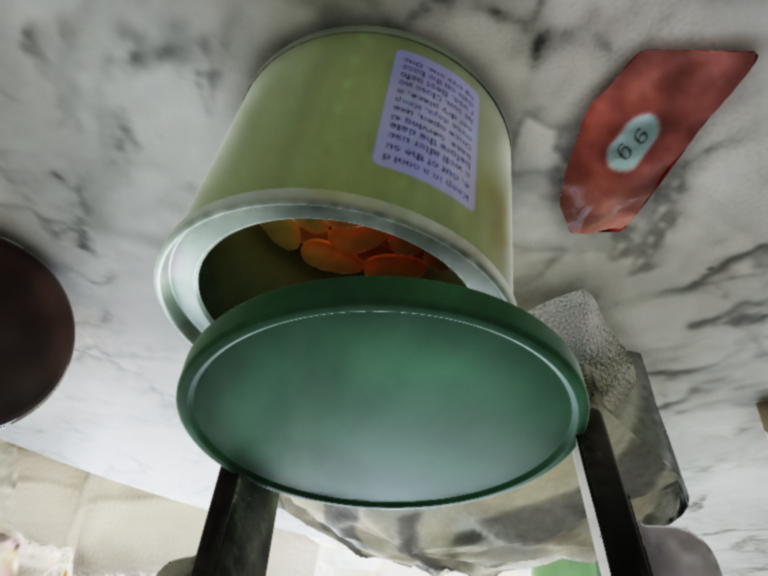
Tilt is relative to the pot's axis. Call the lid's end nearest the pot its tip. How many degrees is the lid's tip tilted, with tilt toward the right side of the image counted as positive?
-5.1°
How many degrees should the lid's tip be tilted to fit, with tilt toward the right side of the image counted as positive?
5.1°
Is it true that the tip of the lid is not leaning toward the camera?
Yes
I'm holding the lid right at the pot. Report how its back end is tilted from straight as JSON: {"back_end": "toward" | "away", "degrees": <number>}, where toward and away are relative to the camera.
{"back_end": "toward", "degrees": 7.1}
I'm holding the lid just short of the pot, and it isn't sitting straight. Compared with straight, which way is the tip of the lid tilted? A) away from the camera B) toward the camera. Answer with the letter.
A
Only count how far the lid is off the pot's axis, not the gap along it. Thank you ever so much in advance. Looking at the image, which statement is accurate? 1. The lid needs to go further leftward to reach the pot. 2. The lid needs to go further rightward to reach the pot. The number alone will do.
1
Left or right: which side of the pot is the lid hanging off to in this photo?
right
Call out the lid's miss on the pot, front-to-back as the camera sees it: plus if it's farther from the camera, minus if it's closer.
+5 mm
